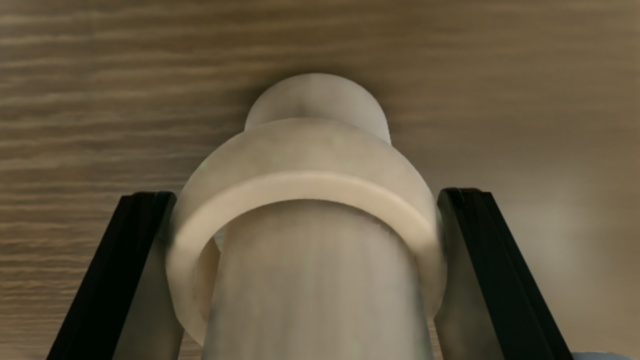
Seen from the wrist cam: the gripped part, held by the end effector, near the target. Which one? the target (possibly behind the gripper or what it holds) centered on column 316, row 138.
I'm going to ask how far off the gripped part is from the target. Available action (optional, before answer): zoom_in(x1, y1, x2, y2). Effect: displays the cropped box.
zoom_in(110, 0, 470, 360)
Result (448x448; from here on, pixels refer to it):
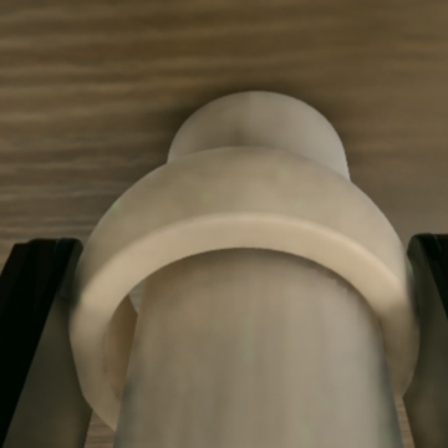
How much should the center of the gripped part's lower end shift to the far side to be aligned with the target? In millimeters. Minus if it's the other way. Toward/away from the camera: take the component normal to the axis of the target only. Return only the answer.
0
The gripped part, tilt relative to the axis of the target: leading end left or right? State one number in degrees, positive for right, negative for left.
-0.5
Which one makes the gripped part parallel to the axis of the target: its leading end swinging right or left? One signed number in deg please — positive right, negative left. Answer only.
0.5
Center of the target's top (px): (257, 172)
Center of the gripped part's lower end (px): (244, 279)
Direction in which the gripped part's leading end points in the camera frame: [-0.02, -0.54, 0.84]
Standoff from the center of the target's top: 25 mm
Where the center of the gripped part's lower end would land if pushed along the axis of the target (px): (246, 173)
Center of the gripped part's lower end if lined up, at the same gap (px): (257, 277)
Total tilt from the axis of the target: 5.8°
